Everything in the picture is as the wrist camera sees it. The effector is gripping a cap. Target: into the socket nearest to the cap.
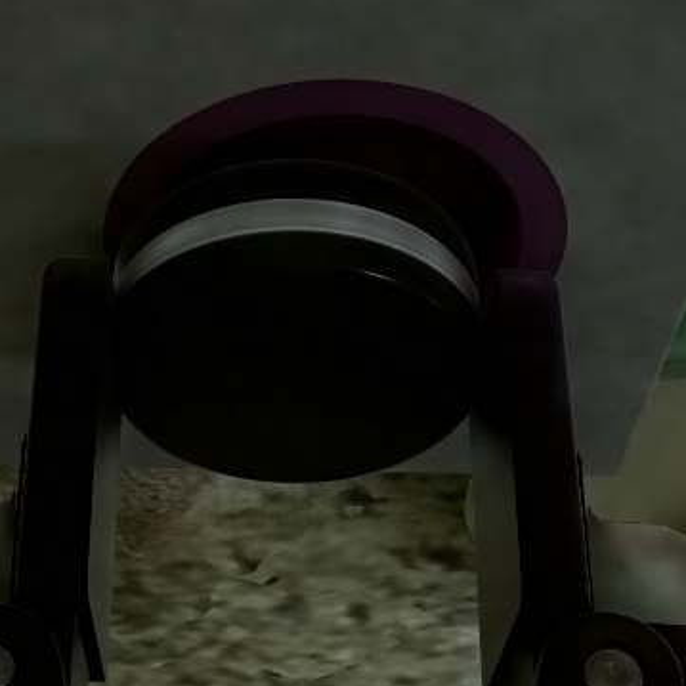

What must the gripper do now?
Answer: Shift the cap 0.004 m right and 0.003 m toward the camera. Then push it straight in.
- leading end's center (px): (295, 283)
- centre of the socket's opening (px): (335, 250)
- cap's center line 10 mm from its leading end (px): (295, 354)
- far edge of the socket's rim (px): (335, 361)
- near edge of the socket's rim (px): (335, 114)
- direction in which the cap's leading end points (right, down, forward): [0.00, -0.77, 0.64]
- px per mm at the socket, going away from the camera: 5.9
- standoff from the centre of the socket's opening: 0.002 m
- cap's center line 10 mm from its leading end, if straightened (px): (296, 355)
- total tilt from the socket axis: 0.8°
